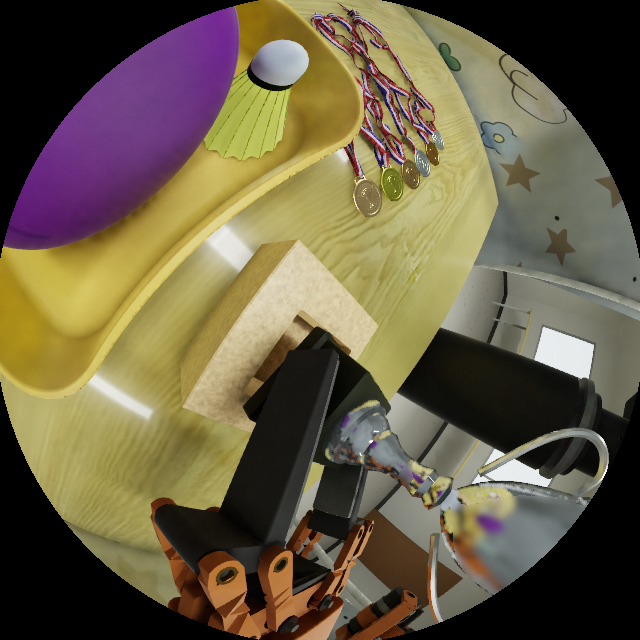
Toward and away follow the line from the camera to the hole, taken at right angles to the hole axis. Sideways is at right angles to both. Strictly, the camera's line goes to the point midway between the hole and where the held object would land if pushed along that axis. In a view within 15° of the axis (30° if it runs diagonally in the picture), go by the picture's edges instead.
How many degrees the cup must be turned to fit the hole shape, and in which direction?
10° counterclockwise
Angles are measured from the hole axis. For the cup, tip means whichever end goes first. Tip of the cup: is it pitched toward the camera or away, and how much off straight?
Toward, 5°
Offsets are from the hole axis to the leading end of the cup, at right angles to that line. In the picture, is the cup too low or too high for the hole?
It's too low in the picture.
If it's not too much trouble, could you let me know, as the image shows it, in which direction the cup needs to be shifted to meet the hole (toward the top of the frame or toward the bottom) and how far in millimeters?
Toward the top of the frame, 6 mm
